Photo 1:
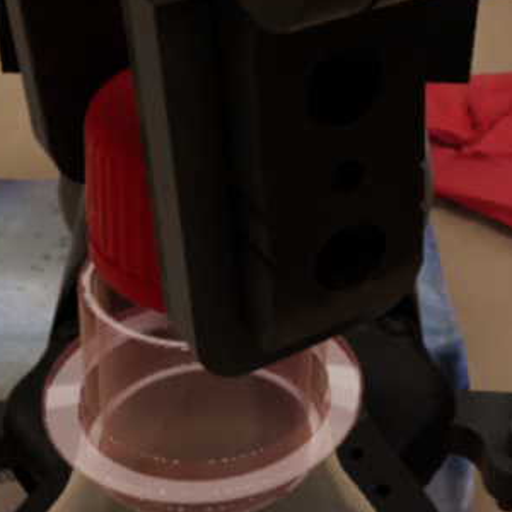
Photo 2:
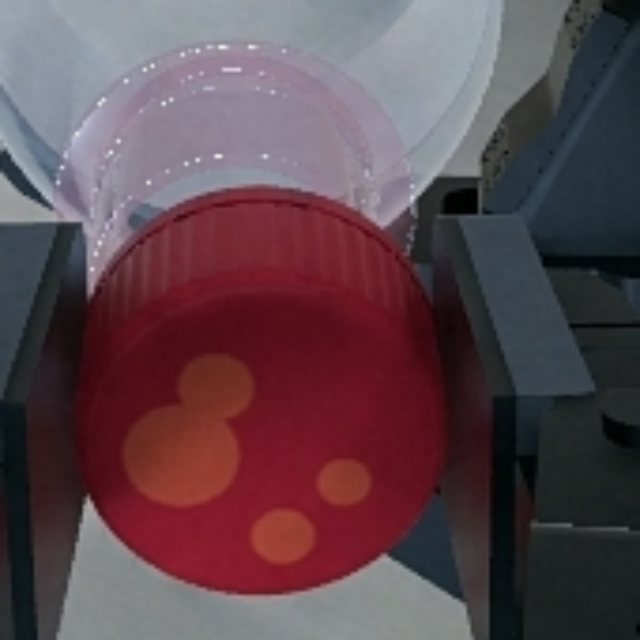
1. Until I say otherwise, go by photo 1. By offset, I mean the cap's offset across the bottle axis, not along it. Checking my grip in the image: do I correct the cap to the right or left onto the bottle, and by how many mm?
Left, 3 mm
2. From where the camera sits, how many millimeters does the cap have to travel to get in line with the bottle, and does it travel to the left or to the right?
3 mm, to the left
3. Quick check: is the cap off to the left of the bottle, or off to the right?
It's off to the right.
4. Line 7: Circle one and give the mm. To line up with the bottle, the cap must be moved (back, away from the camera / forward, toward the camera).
Forward, toward the camera, 3 mm
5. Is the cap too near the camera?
No
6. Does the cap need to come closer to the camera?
Yes.
